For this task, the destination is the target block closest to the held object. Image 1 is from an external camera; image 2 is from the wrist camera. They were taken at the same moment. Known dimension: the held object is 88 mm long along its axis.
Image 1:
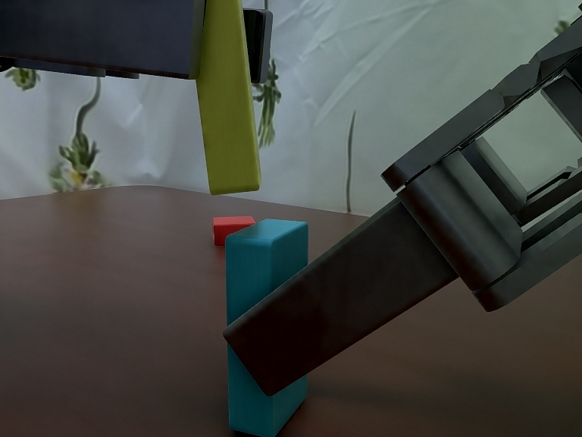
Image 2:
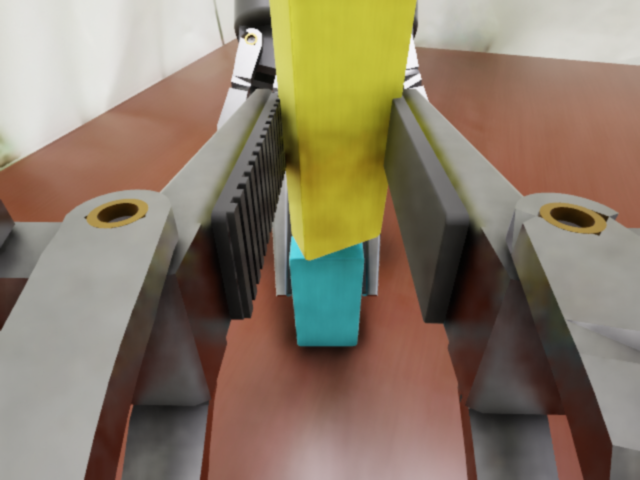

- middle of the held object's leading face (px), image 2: (336, 236)
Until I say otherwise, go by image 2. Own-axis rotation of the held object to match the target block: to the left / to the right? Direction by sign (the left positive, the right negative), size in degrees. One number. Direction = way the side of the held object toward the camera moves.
+23.9
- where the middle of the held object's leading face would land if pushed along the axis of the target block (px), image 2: (335, 259)
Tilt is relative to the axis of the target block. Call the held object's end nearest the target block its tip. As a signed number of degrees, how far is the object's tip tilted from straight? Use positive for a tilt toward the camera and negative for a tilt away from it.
-5.8°
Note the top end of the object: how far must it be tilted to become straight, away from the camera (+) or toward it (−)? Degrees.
5.8°
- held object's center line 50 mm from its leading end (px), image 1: (216, 8)
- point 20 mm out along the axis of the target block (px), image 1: (268, 159)
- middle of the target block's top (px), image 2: (326, 245)
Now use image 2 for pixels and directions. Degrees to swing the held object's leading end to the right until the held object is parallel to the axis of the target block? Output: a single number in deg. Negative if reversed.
+0.6
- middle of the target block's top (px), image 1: (269, 227)
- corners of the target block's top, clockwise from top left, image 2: (291, 233), (361, 232), (364, 258), (288, 259)
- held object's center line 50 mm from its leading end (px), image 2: (340, 104)
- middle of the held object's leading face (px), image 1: (238, 188)
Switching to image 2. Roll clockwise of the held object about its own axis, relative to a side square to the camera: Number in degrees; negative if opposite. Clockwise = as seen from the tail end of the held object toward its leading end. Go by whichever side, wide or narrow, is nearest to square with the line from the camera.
-26.7
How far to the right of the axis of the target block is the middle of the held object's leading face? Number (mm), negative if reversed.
+3.6
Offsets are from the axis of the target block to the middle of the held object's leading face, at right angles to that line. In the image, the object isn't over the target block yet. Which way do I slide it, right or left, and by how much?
Left, 3.6 mm
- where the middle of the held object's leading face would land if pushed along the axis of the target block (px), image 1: (239, 228)
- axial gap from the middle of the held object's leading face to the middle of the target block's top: 11.7 mm
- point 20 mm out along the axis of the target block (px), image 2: (325, 203)
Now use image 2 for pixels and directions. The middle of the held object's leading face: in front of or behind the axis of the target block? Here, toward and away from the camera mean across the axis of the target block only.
in front
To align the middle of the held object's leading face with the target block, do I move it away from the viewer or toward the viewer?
away
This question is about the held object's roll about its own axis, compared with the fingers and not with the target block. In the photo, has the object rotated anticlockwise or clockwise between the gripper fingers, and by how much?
It has rotated 25.3° anticlockwise between the fingers.
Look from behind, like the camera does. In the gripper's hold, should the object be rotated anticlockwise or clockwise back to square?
It should be rotated clockwise by 25.3 degrees.
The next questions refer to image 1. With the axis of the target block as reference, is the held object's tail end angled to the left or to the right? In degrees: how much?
left, 5.4°
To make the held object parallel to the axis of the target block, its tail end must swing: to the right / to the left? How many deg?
right, 5.4°
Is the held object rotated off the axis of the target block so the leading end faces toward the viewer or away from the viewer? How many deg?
toward, 2.1°
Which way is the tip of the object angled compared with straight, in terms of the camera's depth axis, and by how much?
Toward the camera, 2.1°
